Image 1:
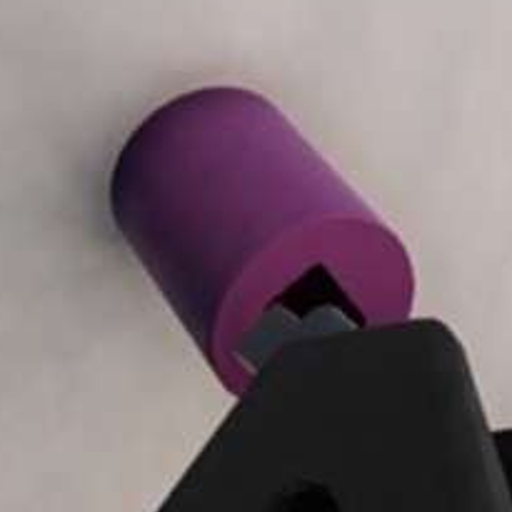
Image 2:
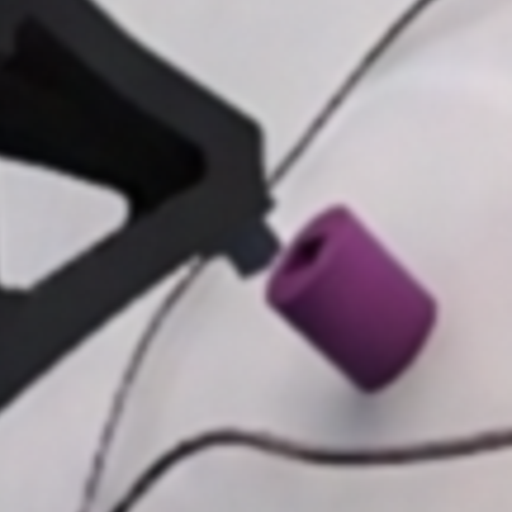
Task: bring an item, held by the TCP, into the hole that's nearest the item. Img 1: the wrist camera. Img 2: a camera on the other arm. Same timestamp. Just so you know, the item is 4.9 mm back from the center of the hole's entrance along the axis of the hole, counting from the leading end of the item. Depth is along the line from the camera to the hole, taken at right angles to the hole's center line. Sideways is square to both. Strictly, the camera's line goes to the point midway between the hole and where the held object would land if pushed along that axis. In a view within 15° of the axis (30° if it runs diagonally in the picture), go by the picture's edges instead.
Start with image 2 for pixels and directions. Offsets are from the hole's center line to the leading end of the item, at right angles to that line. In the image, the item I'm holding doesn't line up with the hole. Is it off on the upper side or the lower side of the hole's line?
lower

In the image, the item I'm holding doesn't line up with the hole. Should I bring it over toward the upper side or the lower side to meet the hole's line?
upper

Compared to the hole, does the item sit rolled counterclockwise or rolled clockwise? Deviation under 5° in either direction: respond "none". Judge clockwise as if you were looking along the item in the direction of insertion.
none

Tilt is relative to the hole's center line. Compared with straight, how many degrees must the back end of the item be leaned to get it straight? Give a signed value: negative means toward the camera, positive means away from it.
-5°

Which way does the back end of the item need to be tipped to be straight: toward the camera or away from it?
The back end needs to be tipped toward the camera.

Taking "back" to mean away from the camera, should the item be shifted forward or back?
forward

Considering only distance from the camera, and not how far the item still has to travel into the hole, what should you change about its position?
Move it closer to the camera

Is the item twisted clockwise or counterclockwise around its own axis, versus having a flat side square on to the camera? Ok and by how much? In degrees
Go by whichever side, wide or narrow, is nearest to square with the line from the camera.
Unclear from this view: somewhere between 13° counterclockwise and 54° counterclockwise. A closer look or another angle would help.

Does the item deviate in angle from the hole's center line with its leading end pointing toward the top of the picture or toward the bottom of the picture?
down

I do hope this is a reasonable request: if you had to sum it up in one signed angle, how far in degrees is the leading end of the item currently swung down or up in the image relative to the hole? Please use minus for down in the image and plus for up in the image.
-7°
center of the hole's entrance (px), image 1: (316, 317)
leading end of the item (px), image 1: (279, 352)
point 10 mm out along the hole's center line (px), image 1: (368, 382)
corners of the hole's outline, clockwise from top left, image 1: (259, 310), (319, 259), (370, 323), (313, 372)
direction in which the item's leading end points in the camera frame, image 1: [-0.55, -0.29, 0.78]
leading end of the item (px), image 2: (263, 263)
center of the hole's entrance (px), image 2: (305, 254)
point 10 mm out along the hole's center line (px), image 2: (270, 217)
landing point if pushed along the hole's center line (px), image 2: (281, 280)
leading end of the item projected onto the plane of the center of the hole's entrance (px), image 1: (256, 320)

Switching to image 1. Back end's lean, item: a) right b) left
a

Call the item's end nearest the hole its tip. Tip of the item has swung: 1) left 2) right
1

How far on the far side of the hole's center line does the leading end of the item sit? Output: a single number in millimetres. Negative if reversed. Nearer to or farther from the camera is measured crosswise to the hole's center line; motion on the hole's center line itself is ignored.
-4.1

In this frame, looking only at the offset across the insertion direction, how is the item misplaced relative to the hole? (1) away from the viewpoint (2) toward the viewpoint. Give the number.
2
